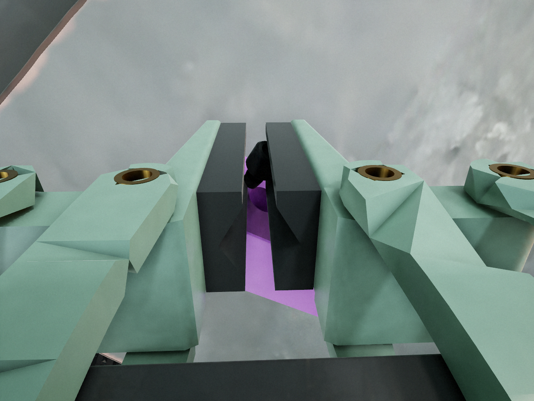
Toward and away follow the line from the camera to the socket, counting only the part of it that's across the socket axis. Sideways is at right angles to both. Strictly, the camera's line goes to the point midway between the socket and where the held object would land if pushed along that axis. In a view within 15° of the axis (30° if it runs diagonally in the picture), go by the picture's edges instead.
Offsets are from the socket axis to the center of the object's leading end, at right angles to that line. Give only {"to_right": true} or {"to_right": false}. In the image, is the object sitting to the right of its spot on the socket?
{"to_right": false}
